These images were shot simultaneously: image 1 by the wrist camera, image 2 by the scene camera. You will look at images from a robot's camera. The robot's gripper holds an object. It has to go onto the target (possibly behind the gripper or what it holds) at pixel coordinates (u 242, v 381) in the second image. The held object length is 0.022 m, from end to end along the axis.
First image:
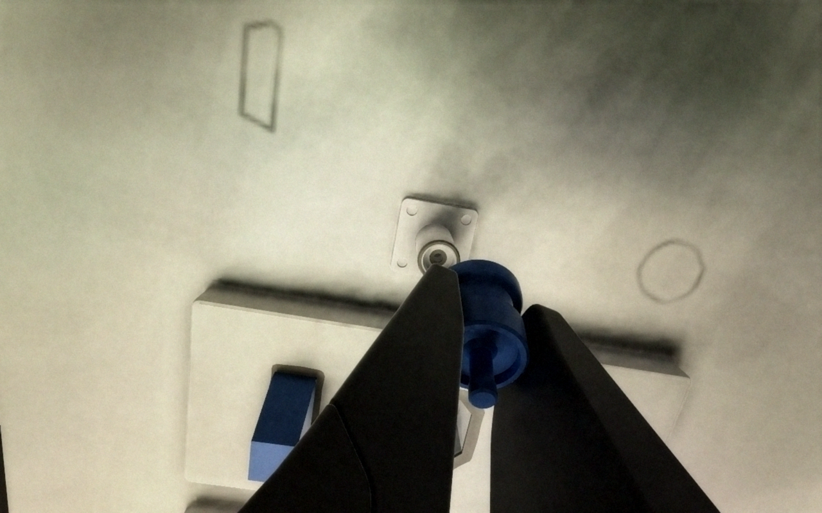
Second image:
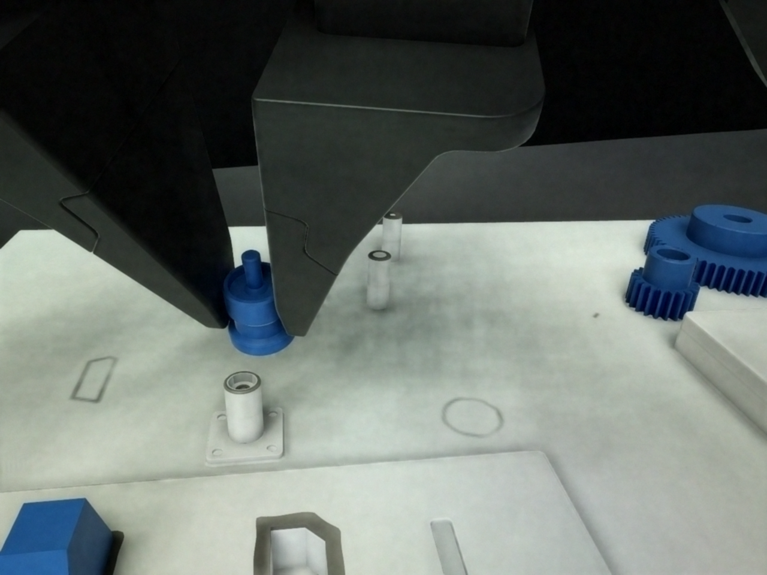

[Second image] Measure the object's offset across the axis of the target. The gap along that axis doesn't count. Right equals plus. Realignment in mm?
-5.4 mm

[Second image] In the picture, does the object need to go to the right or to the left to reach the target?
It needs to go to the left.

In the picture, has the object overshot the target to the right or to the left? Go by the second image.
It has overshot to the right.

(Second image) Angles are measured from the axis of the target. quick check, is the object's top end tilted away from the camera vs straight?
no

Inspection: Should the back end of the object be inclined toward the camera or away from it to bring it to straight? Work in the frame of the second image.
The back end should be inclined 15° away from the camera.

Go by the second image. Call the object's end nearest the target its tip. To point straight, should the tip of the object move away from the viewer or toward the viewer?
toward

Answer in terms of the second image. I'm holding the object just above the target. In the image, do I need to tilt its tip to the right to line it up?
No

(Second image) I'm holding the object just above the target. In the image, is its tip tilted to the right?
Yes
